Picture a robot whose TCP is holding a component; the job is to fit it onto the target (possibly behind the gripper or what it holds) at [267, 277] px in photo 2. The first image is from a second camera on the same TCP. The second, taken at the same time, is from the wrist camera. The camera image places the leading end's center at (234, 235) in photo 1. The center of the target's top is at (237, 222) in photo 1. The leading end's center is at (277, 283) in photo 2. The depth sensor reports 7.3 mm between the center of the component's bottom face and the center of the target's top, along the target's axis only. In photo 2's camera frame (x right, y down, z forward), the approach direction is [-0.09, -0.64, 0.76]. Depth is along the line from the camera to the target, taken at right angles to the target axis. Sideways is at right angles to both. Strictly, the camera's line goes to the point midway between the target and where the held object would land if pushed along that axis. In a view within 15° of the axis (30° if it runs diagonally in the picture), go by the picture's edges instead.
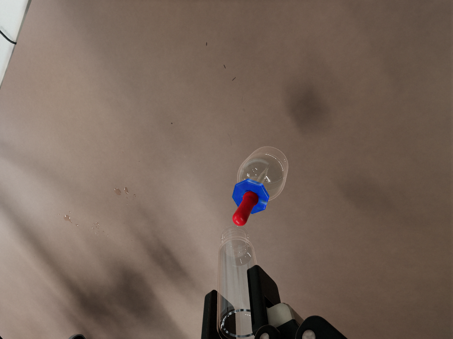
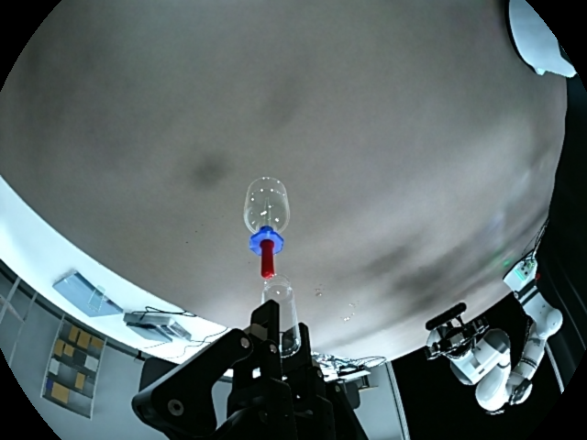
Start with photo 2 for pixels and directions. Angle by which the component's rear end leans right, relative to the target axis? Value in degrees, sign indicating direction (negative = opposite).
-1.2
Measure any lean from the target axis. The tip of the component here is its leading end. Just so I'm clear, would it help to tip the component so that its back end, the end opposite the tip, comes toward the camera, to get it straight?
No
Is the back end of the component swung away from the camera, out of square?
No
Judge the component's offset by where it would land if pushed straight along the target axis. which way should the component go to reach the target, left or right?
left
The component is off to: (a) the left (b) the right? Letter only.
b
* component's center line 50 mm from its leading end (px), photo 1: (239, 289)
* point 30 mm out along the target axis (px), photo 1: (225, 245)
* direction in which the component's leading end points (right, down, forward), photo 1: [-0.02, -0.37, 0.93]
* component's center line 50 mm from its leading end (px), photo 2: (279, 321)
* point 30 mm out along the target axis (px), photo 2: (268, 305)
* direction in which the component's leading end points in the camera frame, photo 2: [-0.08, -0.31, 0.95]
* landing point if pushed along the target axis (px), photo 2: (277, 276)
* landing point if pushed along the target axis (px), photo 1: (237, 230)
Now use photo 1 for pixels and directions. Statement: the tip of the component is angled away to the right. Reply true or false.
false
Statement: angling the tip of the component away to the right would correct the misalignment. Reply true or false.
true
